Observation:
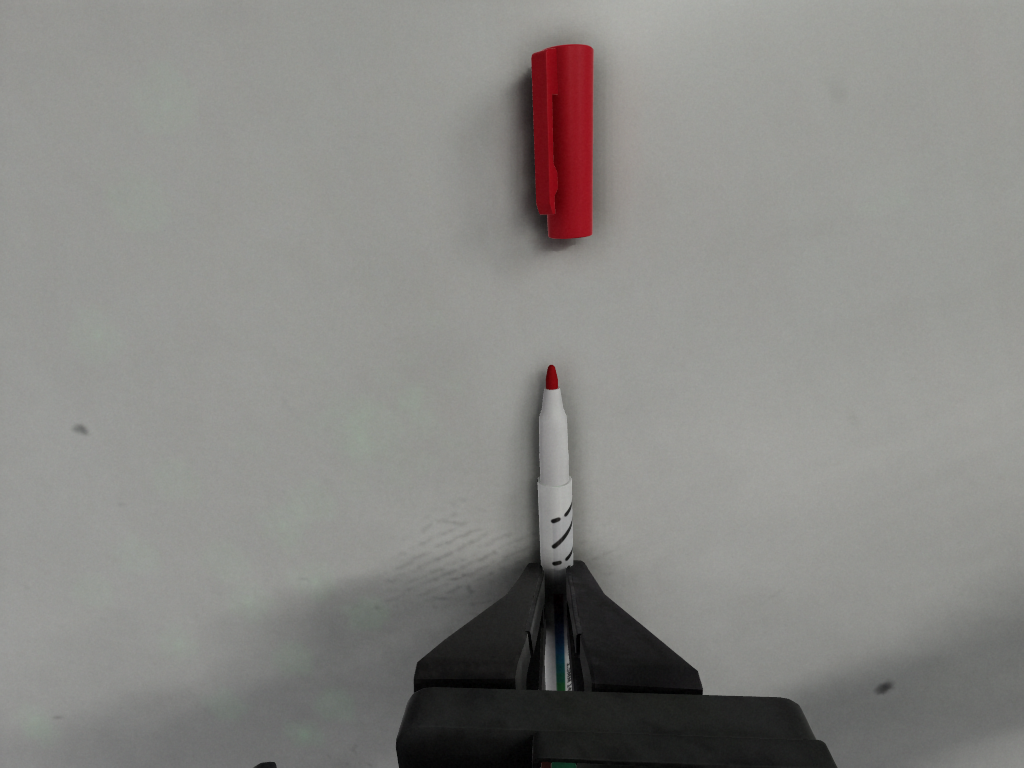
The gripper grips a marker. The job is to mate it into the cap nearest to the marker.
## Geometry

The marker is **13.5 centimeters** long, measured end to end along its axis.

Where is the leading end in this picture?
[551, 364]
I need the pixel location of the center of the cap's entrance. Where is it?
[570, 236]
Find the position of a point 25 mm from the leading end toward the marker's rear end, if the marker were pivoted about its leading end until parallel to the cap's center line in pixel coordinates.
[554, 446]
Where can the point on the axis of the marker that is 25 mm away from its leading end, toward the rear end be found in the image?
[553, 447]
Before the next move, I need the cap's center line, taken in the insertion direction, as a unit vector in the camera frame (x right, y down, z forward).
[-0.07, -0.93, -0.35]
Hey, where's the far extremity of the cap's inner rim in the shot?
[569, 234]
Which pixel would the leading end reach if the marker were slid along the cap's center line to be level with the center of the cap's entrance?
[545, 236]
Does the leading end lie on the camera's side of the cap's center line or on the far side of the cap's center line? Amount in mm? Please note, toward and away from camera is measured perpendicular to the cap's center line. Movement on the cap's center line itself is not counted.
Hard to tell from this view: somewhere between 0 mm and 10 mm to the far side. I'd look again from closer, or from another side.
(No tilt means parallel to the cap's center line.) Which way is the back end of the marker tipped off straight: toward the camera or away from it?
The back end is tipped toward the camera.
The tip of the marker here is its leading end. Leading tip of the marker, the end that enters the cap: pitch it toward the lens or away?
Toward the lens
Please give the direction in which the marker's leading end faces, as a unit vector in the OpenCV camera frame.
[-0.05, -0.95, -0.32]
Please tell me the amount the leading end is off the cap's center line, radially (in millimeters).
7
